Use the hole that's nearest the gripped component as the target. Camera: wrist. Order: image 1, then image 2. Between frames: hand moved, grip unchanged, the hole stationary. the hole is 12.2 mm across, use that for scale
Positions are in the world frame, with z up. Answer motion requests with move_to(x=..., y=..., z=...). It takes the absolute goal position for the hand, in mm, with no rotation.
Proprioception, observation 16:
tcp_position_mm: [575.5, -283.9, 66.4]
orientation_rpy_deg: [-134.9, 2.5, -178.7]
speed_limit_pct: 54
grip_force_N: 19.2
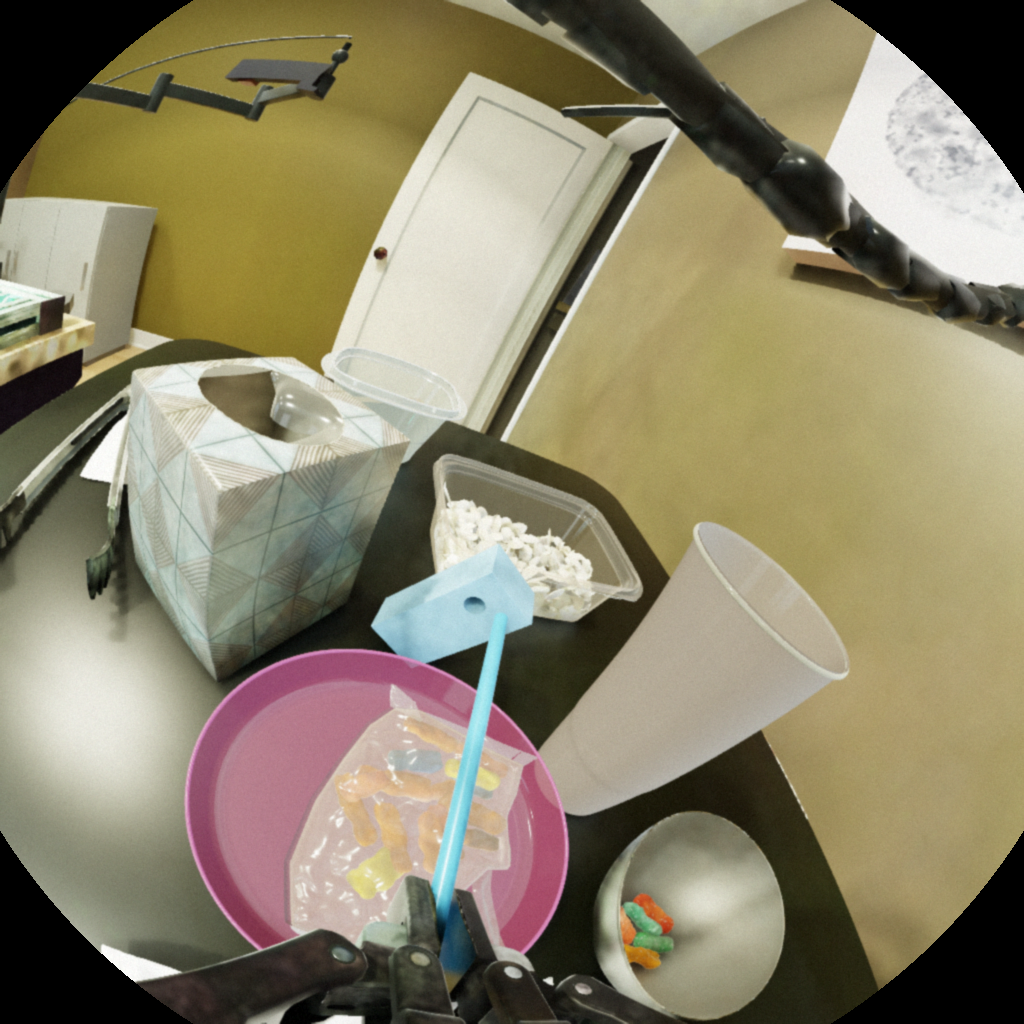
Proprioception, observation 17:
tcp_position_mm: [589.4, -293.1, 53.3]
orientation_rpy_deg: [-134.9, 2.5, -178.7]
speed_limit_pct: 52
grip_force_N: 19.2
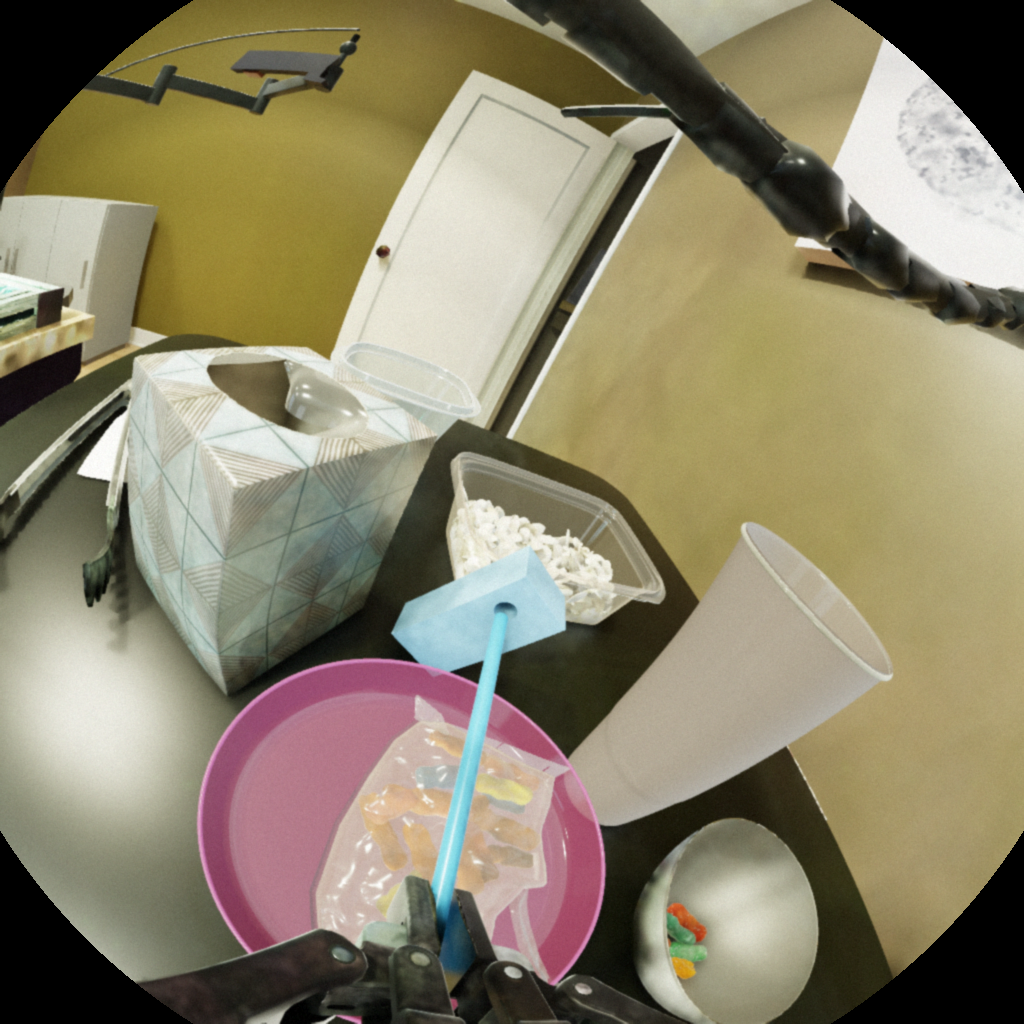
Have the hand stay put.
move_to(x=589.4, y=-293.1, z=53.3)
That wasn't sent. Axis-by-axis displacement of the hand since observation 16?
[13.9, -9.2, -13.1]
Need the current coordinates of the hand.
[589.4, -293.1, 53.3]
